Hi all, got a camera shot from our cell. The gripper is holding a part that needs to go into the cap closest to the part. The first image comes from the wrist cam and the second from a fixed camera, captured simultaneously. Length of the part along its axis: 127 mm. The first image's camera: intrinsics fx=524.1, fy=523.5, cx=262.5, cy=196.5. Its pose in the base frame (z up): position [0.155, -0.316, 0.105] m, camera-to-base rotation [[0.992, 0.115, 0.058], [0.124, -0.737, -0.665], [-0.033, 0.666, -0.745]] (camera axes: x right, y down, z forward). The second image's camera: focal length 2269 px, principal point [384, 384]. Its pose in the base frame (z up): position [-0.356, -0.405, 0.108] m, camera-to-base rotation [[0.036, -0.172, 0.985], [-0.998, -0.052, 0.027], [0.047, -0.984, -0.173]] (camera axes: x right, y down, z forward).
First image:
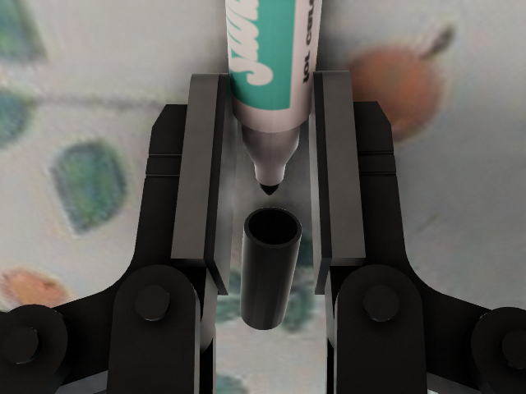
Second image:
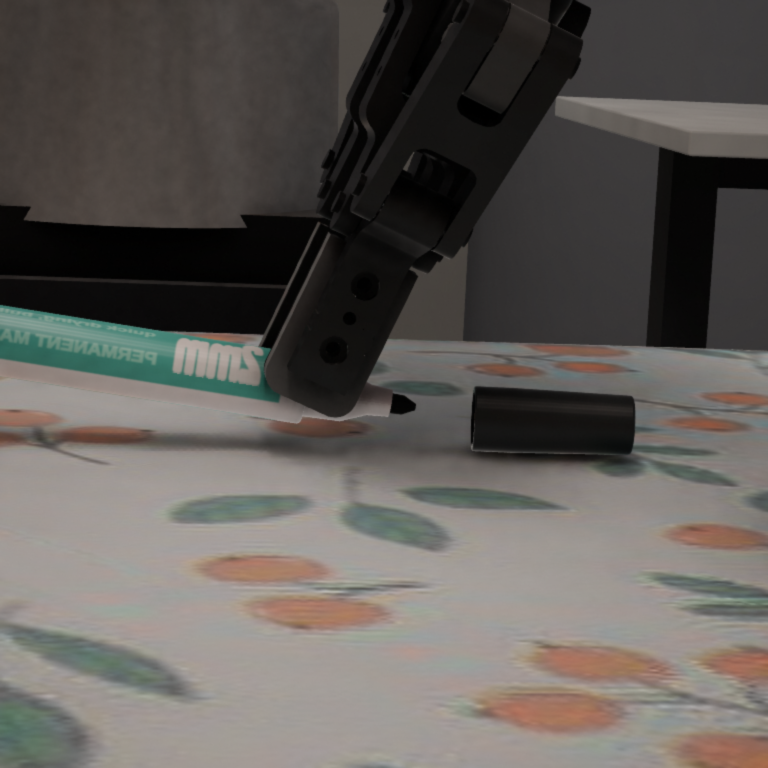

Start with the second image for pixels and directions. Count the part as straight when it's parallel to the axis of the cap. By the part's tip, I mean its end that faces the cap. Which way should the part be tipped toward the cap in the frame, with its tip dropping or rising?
rising
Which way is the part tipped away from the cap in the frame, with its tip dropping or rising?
dropping
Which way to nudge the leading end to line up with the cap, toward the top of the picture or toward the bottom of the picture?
down
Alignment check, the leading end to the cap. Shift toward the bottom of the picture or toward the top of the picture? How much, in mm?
2.1 mm down
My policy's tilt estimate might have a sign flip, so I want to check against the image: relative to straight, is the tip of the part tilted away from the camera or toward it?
The tip is tilted away from the camera.
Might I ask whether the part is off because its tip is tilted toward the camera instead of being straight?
No
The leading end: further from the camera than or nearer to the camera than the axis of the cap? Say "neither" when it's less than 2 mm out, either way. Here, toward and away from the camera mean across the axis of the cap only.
nearer
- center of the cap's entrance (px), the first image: [273, 226]
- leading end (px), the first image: [269, 192]
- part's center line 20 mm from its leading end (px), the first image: [270, 130]
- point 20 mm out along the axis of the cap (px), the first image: [280, 166]
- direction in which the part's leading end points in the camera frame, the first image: [-0.01, 0.65, 0.76]
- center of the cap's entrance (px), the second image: [473, 418]
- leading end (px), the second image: [415, 407]
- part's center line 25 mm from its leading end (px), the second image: [309, 390]
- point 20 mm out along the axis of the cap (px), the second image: [387, 414]
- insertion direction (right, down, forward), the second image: [1.00, 0.04, 0.02]
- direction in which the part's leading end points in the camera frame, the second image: [0.98, 0.16, 0.11]
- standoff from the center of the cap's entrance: 13.7 mm
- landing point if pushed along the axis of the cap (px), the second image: [474, 409]
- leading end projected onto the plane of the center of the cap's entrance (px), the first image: [264, 232]
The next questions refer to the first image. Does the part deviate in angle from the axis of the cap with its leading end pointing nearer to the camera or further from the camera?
further
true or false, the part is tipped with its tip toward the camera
false
